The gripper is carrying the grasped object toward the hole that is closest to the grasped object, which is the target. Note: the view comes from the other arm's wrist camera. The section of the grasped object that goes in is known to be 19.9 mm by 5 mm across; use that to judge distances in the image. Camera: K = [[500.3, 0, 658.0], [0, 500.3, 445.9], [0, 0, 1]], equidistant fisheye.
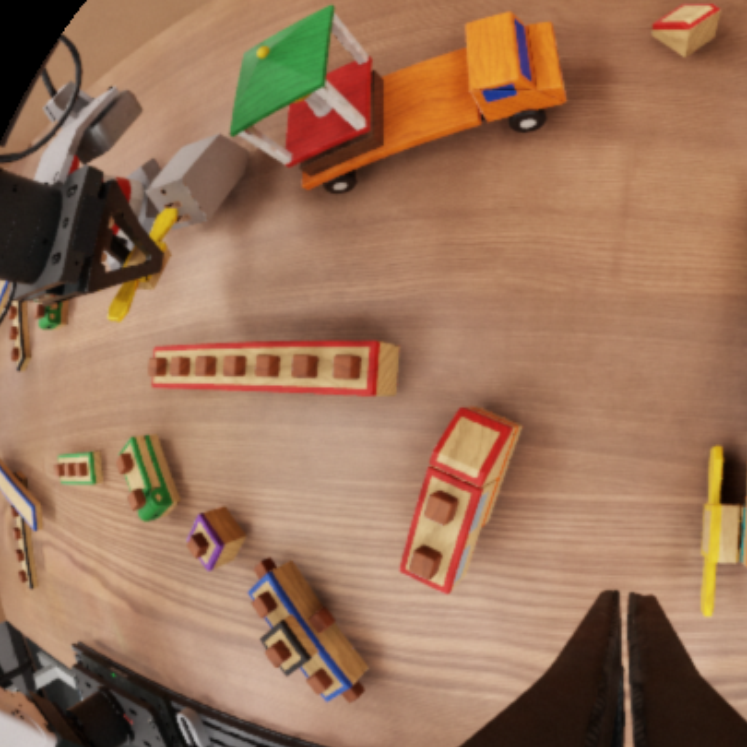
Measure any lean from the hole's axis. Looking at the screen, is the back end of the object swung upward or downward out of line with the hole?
downward
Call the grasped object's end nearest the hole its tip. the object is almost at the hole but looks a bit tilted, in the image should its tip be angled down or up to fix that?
its tip should be angled down.
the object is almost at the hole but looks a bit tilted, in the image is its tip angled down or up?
its tip is angled up.
